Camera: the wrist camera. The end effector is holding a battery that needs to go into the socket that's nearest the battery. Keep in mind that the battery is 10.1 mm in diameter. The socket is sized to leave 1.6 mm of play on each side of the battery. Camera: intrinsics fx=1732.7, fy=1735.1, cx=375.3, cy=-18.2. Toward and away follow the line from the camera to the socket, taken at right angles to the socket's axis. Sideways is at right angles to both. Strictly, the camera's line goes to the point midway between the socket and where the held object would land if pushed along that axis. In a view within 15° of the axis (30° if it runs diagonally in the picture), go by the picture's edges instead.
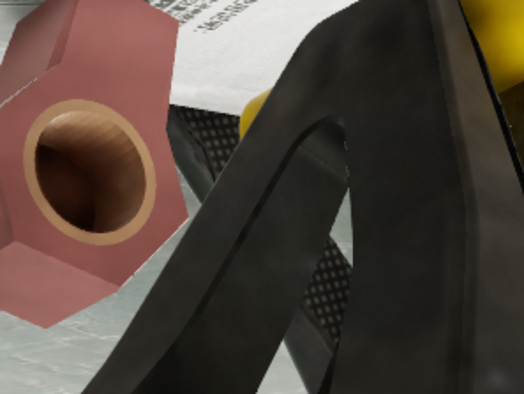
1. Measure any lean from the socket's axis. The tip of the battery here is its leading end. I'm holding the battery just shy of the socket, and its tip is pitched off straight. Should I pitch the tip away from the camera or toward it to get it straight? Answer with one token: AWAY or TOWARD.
AWAY

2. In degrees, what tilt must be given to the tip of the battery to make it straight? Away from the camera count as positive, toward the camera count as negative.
+7°

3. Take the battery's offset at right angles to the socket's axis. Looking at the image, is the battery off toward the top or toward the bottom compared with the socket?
It's off toward the bottom of the image.

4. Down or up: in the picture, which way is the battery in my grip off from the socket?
down
